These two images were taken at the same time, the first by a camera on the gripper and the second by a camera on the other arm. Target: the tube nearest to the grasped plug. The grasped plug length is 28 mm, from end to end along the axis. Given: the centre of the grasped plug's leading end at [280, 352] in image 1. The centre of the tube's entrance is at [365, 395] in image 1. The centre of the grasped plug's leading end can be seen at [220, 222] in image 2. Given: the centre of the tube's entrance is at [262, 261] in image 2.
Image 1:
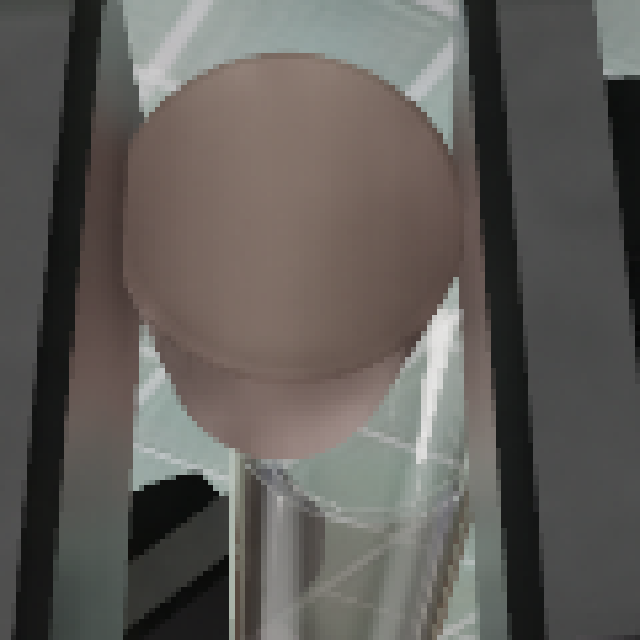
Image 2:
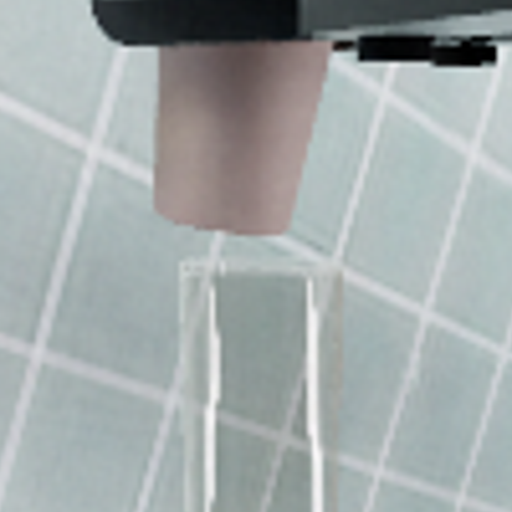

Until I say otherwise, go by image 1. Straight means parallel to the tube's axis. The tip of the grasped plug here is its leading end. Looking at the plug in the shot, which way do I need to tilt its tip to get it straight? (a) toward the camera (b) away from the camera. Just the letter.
a

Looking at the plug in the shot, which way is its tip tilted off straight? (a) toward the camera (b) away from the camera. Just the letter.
b

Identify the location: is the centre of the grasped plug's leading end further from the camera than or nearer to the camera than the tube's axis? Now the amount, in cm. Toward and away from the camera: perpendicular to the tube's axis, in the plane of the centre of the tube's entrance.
0.04 cm further

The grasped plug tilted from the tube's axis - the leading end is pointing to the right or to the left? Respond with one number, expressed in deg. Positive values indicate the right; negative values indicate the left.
-1
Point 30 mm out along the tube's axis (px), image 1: [396, 156]
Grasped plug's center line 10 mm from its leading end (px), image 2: [233, 129]
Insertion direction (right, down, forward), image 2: [-0.01, 0.96, 0.29]
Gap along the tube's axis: 0.45 cm
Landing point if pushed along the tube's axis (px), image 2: [221, 263]
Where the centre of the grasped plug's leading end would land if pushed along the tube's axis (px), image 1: [278, 382]
